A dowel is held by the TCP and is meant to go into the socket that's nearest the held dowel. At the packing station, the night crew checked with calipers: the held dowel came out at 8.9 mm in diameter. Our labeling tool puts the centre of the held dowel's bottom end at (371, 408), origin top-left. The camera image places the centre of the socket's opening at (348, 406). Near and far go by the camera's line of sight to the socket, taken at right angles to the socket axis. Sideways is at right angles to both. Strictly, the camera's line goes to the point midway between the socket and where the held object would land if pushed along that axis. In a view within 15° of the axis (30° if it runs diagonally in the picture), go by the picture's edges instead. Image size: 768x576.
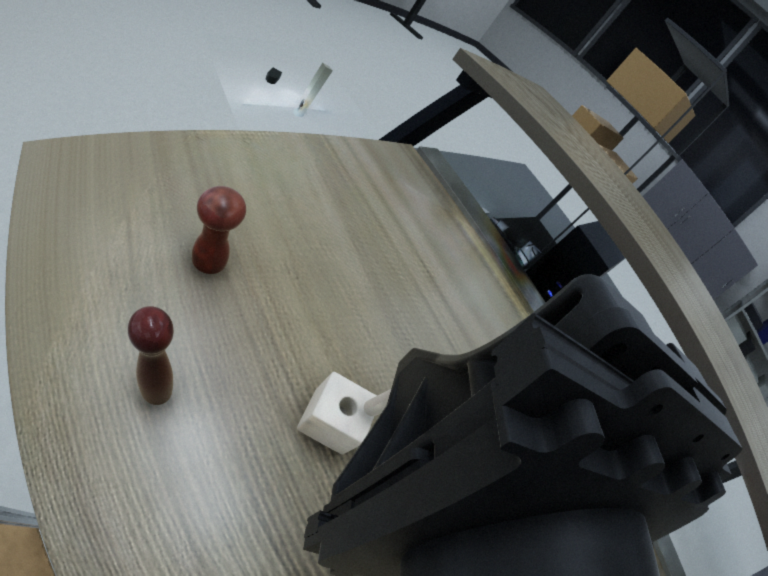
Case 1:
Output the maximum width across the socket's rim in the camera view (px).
20
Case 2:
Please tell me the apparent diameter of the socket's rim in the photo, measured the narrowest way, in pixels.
17
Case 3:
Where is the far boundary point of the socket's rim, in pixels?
(355, 401)
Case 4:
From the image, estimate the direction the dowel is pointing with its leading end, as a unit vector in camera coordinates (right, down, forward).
[-0.48, 0.45, 0.75]
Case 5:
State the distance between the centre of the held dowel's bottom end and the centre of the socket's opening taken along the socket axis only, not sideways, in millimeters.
3
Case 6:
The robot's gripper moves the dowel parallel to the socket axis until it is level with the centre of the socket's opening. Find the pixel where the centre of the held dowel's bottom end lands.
(368, 409)
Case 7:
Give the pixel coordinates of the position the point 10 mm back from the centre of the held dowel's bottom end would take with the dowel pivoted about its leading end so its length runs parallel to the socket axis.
(380, 401)
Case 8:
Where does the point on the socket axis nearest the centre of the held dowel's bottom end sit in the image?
(351, 404)
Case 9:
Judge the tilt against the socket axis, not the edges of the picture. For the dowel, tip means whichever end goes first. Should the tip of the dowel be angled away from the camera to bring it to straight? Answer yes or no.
no
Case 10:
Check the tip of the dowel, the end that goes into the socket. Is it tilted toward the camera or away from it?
Away from it
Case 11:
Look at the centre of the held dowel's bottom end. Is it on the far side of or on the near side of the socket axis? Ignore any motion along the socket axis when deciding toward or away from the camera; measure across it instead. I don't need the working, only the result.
Far side
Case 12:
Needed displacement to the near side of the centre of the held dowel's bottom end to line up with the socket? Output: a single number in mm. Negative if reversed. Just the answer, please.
+8
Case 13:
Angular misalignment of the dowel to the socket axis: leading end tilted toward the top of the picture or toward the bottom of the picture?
Up
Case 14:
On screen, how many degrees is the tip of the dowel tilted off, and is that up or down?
6°, up
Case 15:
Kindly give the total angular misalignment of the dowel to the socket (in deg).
6
